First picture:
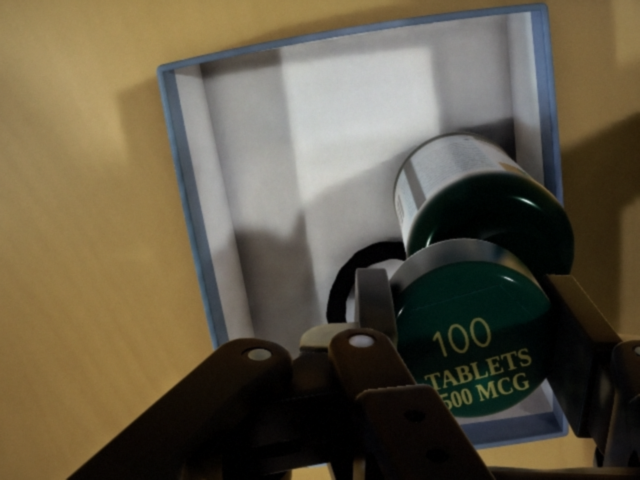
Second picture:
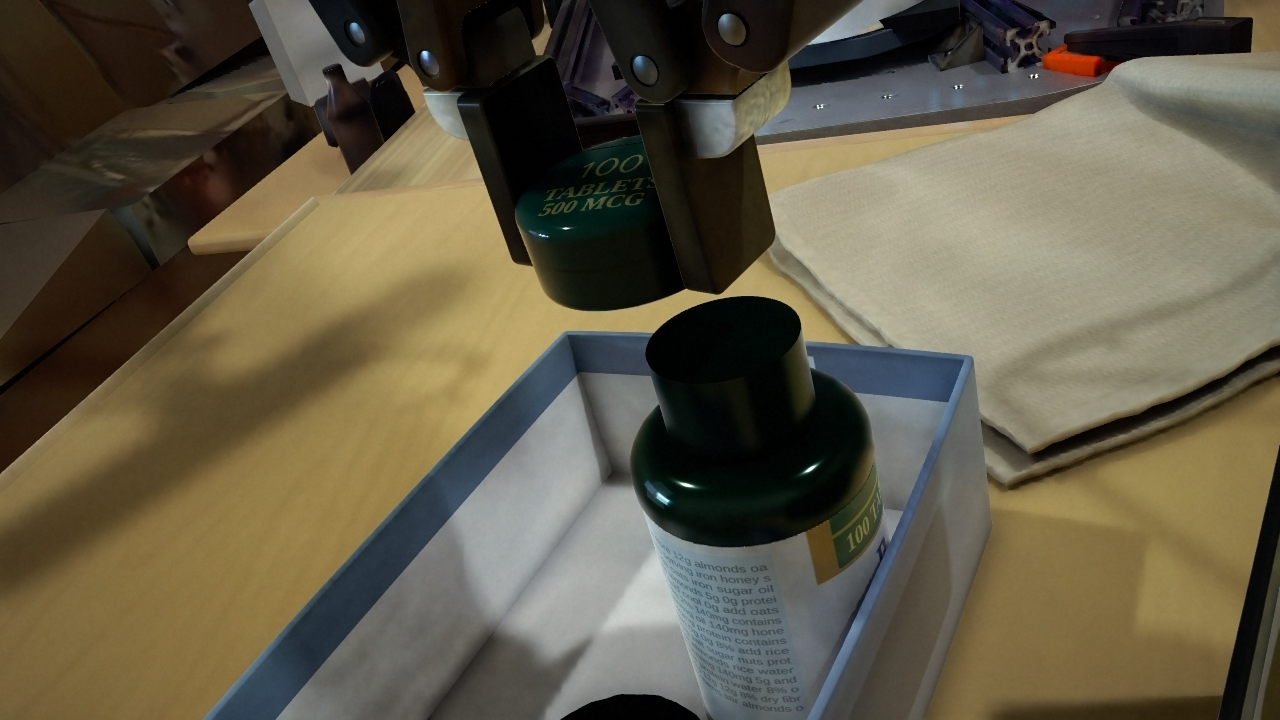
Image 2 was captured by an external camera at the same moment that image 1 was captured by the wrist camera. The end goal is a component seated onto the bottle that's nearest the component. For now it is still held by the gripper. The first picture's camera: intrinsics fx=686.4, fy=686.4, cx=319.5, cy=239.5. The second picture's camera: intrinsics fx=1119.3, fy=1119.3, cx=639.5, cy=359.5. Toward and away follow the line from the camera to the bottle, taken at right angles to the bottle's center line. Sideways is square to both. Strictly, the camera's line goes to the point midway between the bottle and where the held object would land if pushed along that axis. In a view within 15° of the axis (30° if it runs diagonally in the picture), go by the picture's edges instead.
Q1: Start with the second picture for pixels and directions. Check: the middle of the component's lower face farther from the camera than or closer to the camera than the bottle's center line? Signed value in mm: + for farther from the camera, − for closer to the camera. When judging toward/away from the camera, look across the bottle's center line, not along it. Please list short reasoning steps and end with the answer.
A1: The second picture: leading end at (638, 257), bottle at (722, 337)
The first picture: leading end at (459, 312), bottle at (509, 286)
Let g be the gap along the axis, d the offset away from the second picture's camera, and s the offset to the right in the second picture
s ≈ -12.0 mm
In the second picture it looks 19.1 mm out along the axis: 0.86 g + 0.51 d + 0.02 s = 19.1
In the first picture it looks -0.1 mm out along the axis: 0.43 g - 0.89 d - 0.16 s = -0.1
Solving: g = 16.4 mm, d = 10.2 mm
Final answer: 10.2

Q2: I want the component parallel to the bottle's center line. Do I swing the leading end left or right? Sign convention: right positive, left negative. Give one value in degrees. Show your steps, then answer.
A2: Leading end at (638, 257)
10 mm back along its center line: (624, 212)
If it were straight, that would be at (625, 212)
The difference has a component of 1.4 px left
At about 5.22 px/mm, that's 1.4 / 5.22 = 0.3 mm
Its tail end leans asin(0.3 / 10) = 2° that way, so its leading end points right
Final answer: -2

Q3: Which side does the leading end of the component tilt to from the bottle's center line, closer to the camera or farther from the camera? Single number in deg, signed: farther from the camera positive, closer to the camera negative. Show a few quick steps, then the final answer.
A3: If it were straight, the component would be seen about 64° from end-on
It's seen about 63° from end-on
Its tail end leans 64 - 63 = 1° closer to the camera, so its leading end points farther from the camera
Final answer: 1

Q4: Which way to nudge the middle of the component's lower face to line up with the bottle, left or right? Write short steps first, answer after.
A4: Leading end at (638, 257), bottle at (722, 337)
Gap along the axis ≈ 16.4 mm
Pushed straight on, it lands at (657, 327)
Its miss has a component of 59.9 px left
Scale that way ≈ 5.02 px/mm
Offset = 59.9 / 5.02 = 11.9 mm
Final answer: right
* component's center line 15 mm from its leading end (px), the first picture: (468, 340)
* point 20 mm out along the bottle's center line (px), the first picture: (527, 317)
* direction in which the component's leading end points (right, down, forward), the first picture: [0.05, -0.34, 0.94]
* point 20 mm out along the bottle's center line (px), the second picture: (700, 248)
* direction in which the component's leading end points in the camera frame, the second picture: [0.27, 0.81, 0.52]
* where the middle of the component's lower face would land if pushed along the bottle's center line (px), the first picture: (450, 287)
